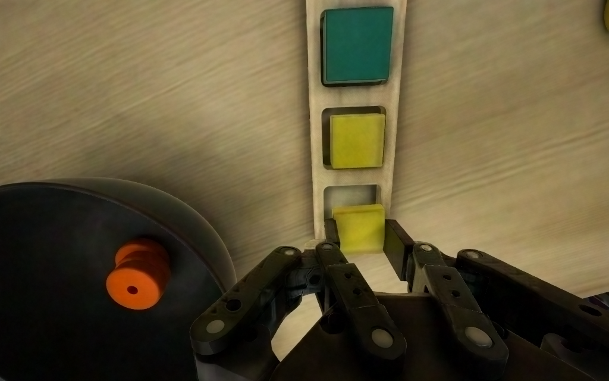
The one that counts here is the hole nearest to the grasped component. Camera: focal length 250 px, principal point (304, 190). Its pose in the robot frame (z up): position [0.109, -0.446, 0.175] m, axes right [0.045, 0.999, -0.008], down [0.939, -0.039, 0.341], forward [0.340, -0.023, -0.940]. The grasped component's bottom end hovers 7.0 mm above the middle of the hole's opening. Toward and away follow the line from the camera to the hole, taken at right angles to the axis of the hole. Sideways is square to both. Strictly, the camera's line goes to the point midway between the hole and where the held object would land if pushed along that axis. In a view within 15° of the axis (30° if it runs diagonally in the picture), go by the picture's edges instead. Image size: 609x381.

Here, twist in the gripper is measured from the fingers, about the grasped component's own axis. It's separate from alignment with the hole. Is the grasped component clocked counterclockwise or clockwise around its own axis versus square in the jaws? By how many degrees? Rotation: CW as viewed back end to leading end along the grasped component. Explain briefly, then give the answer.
Across its leading end, its midline runs from (333, 228) to (380, 224)
Square in the fingers, that would run from (333, 226) to (380, 226)
So it's rolled about 6° counterclockwise
=> 6° counterclockwise
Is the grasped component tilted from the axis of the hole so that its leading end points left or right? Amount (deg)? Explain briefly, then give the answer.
Leading end at (357, 226)
10 mm back along its center line: (359, 233)
If it were straight, that would be at (359, 233)
The difference has a component of 0.4 px left
At about 1.55 px/mm, that's 0.4 / 1.55 = 0.3 mm
Its back end leans asin(0.3 / 10) = 2° that way, so its leading end points right
=> 2° right
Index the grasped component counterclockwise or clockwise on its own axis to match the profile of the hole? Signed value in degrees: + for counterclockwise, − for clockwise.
-3
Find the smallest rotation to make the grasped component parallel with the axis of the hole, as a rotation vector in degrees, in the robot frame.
[-1, -1, 0]
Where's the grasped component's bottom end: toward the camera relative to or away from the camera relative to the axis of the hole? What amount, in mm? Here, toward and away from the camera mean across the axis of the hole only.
8.4 mm away
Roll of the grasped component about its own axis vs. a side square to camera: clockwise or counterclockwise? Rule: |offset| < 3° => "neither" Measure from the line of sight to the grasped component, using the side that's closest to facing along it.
clockwise
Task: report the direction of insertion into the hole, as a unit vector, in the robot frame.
[0.00, 0.00, -1.00]
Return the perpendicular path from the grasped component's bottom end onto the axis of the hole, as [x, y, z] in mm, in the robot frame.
[-8.0, -2.5, 0.0]
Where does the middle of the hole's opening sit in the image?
(351, 211)
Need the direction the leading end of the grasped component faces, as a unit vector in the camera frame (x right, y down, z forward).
[0.03, -0.35, 0.94]
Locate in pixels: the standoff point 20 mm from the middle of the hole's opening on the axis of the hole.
(357, 225)
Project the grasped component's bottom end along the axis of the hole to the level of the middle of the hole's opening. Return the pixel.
(355, 221)
